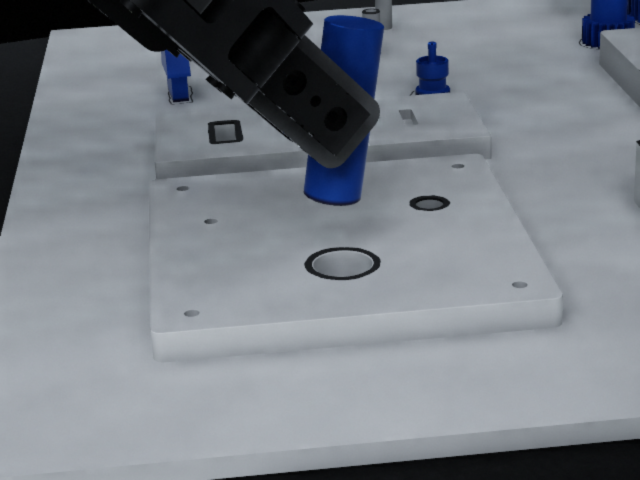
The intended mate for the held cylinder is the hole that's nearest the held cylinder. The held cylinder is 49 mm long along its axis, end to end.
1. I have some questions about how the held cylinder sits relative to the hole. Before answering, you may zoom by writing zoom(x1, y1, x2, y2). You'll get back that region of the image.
zoom(170, 0, 560, 390)
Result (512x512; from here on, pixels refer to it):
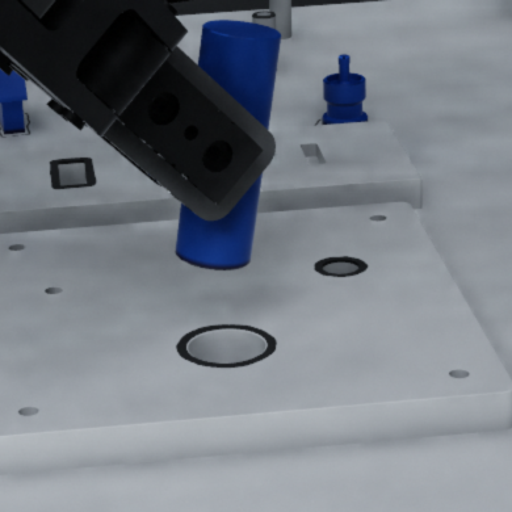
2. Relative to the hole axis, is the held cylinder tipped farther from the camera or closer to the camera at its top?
farther
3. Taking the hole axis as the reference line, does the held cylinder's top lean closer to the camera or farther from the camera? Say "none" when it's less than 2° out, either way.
farther
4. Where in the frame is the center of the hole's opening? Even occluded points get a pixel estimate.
(226, 345)
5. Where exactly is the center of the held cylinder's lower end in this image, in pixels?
(212, 257)
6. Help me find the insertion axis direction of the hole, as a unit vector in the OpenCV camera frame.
[0.05, 0.91, 0.41]
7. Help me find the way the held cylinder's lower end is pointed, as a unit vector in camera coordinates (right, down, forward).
[-0.12, 0.93, 0.35]
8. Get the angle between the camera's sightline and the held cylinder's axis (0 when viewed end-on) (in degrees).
71°
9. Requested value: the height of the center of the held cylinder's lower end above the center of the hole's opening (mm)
20.8 mm
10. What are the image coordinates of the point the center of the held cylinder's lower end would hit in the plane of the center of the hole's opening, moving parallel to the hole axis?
(216, 347)
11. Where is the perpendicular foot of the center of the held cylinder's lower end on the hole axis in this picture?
(222, 256)
